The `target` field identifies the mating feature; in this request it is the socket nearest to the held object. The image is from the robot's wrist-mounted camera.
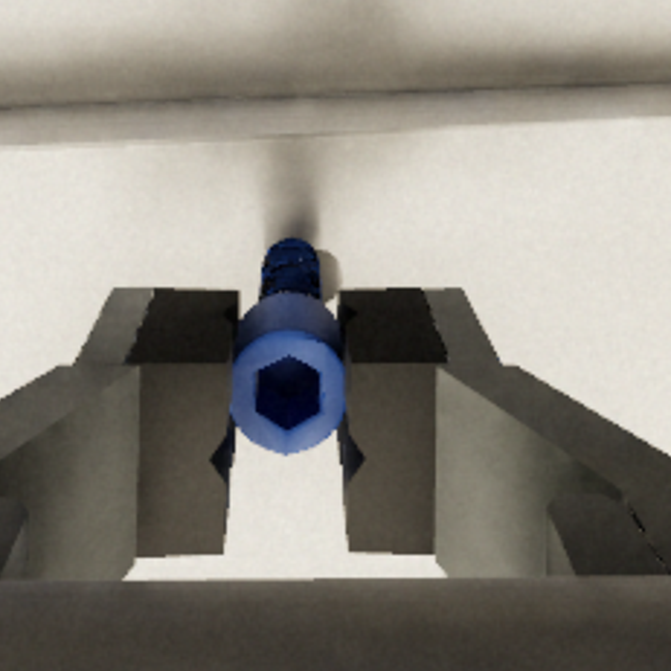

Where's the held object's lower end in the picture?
[291, 264]

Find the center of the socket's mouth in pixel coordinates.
[313, 279]

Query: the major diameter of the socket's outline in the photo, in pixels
62 px

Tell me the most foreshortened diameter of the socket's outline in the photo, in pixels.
55 px

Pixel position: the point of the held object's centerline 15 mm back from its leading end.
[289, 321]

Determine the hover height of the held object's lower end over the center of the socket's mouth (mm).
2 mm

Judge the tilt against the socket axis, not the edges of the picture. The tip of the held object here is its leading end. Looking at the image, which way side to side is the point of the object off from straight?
Right

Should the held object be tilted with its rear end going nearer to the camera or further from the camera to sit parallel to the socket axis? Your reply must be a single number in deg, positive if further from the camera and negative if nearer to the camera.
9

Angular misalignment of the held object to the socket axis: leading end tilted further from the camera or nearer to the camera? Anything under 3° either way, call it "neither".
Further

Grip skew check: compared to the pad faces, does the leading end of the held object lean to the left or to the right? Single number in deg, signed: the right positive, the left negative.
1

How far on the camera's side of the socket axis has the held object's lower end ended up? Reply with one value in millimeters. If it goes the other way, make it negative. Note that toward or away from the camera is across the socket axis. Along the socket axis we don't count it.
4

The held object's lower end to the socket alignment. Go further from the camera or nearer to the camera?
Further
